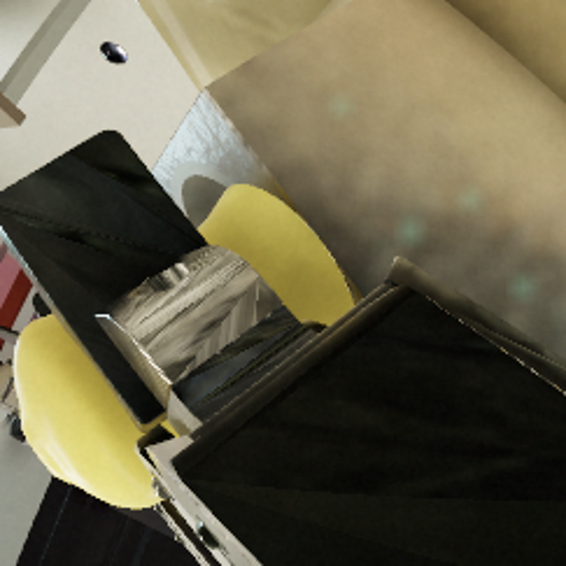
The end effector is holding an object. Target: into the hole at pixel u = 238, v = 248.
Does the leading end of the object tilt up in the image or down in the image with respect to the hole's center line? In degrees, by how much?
down, 4°
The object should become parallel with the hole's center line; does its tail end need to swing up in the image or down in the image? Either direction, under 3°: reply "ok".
down
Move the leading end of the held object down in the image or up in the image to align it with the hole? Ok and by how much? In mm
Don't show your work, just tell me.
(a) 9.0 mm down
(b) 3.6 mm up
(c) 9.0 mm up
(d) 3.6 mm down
c
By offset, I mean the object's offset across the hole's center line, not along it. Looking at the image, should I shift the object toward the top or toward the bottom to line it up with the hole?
Shift it toward the top of the image.
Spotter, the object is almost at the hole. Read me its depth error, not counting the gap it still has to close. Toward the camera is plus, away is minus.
+21.5 mm
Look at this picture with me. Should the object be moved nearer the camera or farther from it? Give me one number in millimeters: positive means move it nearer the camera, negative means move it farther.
-21.5 mm
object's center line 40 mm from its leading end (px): (88, 417)
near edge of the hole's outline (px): (264, 222)
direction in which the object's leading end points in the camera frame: [0.75, -0.55, 0.37]
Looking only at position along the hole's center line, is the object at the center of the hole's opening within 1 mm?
no
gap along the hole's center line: 4.4 mm
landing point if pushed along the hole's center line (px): (304, 256)
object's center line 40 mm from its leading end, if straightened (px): (100, 432)
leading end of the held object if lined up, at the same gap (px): (222, 261)
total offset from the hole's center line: 23.3 mm
